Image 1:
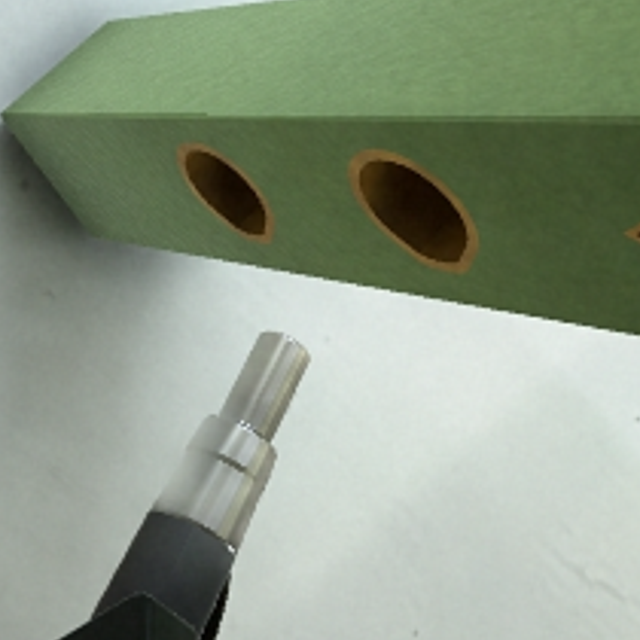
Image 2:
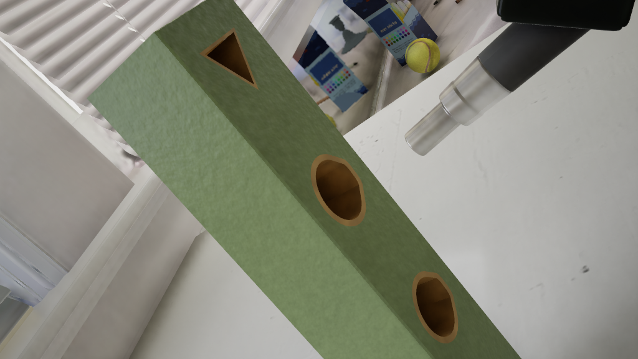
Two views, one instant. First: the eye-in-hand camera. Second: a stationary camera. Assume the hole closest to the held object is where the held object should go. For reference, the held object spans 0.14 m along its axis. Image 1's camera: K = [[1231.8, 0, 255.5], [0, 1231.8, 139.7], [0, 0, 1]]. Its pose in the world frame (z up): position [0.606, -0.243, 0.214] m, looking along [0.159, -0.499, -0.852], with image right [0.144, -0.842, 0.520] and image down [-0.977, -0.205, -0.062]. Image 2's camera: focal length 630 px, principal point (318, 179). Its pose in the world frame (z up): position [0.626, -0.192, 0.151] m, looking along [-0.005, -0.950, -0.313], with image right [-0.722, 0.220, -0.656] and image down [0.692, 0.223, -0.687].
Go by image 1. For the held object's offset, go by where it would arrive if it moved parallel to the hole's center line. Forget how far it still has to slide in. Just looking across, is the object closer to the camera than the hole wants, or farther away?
closer
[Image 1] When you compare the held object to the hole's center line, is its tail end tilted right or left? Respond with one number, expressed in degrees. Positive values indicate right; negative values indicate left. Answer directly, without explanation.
+14
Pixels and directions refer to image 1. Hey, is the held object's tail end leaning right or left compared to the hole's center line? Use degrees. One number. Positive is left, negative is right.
-14
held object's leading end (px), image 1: (285, 345)
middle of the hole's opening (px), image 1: (413, 212)
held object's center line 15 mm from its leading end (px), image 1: (223, 470)
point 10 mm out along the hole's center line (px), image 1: (362, 271)
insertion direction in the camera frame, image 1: [0.64, -0.64, 0.44]
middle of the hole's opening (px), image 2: (340, 188)
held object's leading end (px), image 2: (414, 145)
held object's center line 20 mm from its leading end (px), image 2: (486, 81)
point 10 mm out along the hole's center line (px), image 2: (371, 171)
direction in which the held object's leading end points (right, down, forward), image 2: [-0.65, 0.61, 0.46]
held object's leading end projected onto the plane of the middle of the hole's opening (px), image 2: (334, 189)
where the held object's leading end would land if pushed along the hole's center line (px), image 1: (412, 201)
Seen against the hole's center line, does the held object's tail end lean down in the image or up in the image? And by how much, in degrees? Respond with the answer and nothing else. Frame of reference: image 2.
12 degrees up
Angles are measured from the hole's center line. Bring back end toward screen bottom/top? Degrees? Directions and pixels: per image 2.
Toward screen bottom, 12°
